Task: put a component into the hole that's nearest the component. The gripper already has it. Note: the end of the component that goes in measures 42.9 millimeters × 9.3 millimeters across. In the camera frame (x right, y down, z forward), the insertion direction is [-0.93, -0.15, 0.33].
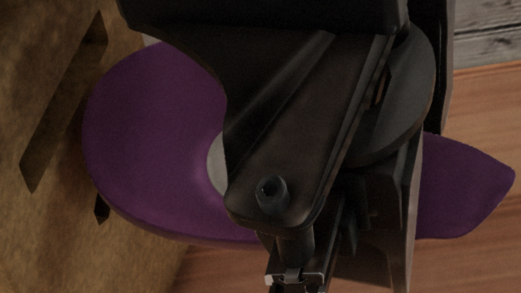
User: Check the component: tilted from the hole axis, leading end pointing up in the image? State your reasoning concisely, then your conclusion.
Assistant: Leading end at (86, 118)
50 mm back along its center line: (323, 161)
If it were straight, that would be at (318, 150)
The difference has a component of 11.3 px down in the image
At about 5.04 px/mm, that's 11.3 / 5.04 = 2.2 mm
Its tail end leans asin(2.2 / 50) = 3° that way, so its leading end points up in the image
Answer: yes
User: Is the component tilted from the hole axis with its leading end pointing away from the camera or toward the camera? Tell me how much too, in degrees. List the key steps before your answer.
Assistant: If it were straight, the component would be seen about 66° from end-on
It's seen about 76° from end-on
Its tail end leans 76 - 66 = 10° away from the camera, so its leading end points toward the camera
Answer: toward, 10°
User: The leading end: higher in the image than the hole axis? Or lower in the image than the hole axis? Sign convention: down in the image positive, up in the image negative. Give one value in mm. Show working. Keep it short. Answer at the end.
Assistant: Leading end at (86, 118), hole at (66, 99)
Gap along the axis ≈ 2.1 mm
Pushed straight in, it lands at (77, 117)
Its miss has a component of 16.5 px down in the image
Scale that way ≈ 4.87 px/mm
Offset = 16.5 / 4.87 = 3.4 mm
Answer: +3.4
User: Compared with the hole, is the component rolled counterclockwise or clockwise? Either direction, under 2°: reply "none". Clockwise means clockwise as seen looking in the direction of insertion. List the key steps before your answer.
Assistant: Across its leading end, its midline runs from (77, 153) to (94, 84)
Matched to the hole, that would run from (75, 146) to (96, 91)
So it's rolled about 22° counterclockwise
Answer: counterclockwise
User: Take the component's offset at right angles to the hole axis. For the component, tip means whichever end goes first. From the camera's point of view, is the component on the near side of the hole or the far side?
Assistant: The far side.
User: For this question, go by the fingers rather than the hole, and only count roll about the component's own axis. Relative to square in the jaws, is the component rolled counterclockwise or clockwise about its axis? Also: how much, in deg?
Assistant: counterclockwise, 17°
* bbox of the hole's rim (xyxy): [17, 6, 109, 197]
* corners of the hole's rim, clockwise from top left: (99, 6), (109, 42), (31, 197), (17, 163)
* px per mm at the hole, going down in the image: 4.9
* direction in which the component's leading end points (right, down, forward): [-0.97, -0.19, 0.14]
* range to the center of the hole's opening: 27.0 cm
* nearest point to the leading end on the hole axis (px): (75, 100)
